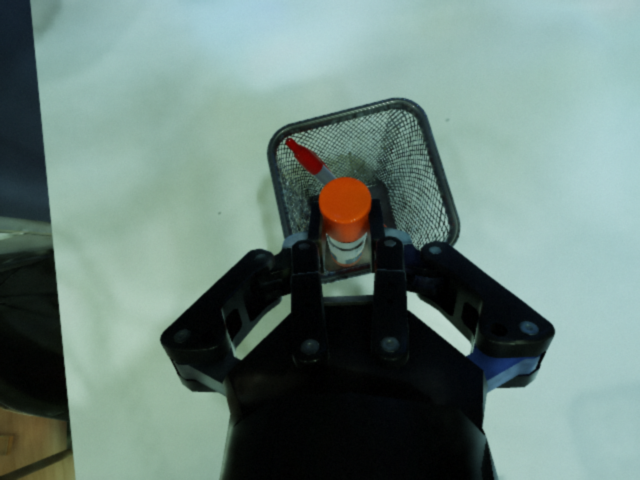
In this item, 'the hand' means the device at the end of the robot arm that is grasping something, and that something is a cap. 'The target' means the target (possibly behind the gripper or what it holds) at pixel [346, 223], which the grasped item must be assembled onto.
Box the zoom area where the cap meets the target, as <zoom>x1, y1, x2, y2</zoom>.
<zoom>300, 180, 400, 280</zoom>
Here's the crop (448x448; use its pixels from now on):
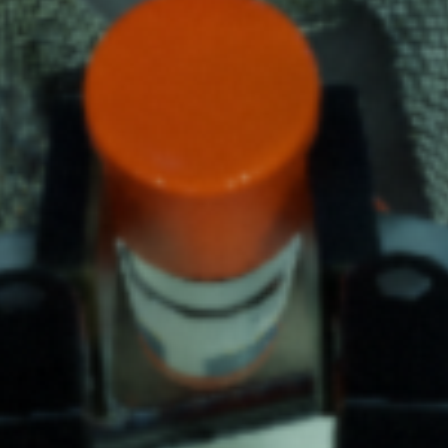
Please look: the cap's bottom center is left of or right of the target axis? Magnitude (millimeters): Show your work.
Bottom at (206, 180), target at (208, 195)
Gap along the axis ≈ 9.9 mm
Pushed straight on, it lands at (206, 199)
Its miss has a component of 1.4 px left
Scale that way ≈ 7.58 px/mm
Offset = 1.4 / 7.58 = 0.2 mm
Answer: Left, 0.2 mm
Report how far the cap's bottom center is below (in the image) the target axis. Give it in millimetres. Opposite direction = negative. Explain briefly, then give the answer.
Bottom at (206, 180), target at (208, 195)
Gap along the axis ≈ 9.9 mm
Pushed straight on, it lands at (206, 199)
Its miss has a component of 3.6 px down in the image
Scale that way ≈ 7.36 px/mm
Offset = 3.6 / 7.36 = 0.5 mm
Answer: 0.5
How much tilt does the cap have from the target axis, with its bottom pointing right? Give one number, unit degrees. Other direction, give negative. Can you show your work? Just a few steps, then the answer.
Bottom at (206, 180)
20 mm back along its center line: (202, 106)
If it were straight, that would be at (206, 138)
The difference has a component of 4.0 px left
At about 8.72 px/mm, that's 4.0 / 8.72 = 0.5 mm
Its upper end leans asin(0.5 / 20) = 1° that way, so its bottom points right
Answer: 1
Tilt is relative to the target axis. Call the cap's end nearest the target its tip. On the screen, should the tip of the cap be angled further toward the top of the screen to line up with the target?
Yes
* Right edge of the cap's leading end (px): (314, 177)
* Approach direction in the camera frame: [0.07, 0.19, 0.98]
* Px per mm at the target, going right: 7.6
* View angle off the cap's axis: 25 degrees
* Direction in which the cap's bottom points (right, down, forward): [0.09, 0.38, 0.92]
